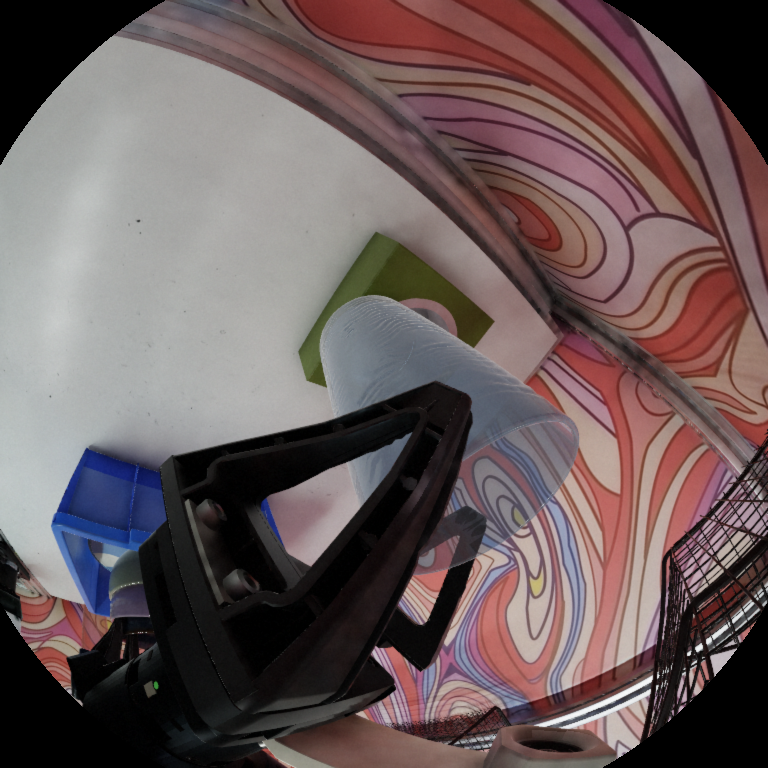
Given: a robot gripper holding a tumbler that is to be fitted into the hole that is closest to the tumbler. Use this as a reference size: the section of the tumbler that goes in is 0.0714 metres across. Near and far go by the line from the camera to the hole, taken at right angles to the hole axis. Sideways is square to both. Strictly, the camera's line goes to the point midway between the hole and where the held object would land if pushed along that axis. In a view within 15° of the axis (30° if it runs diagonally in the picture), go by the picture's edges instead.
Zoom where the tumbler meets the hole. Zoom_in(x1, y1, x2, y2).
zoom_in(160, 160, 580, 580)
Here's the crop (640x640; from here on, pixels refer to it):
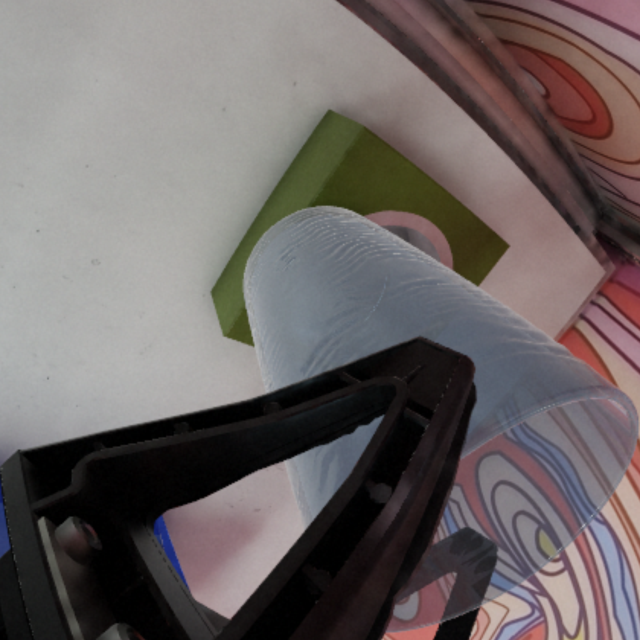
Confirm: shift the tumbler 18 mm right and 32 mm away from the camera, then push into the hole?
No. Tilt the tumbler's tail end 7 deg away from the camera, pivoting on its leading end. Then make that move, and slide it straight in.
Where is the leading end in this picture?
(318, 279)
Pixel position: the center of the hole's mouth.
(377, 293)
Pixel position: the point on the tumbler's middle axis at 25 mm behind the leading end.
(336, 304)
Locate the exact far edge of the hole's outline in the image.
(406, 335)
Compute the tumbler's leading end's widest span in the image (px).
151 px
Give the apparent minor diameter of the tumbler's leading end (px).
131 px
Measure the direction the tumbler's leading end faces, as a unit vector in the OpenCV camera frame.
[-0.33, -0.51, 0.80]
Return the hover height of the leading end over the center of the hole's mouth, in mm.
5 mm
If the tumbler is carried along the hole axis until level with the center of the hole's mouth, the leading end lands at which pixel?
(315, 273)
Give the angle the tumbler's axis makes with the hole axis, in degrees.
7 deg
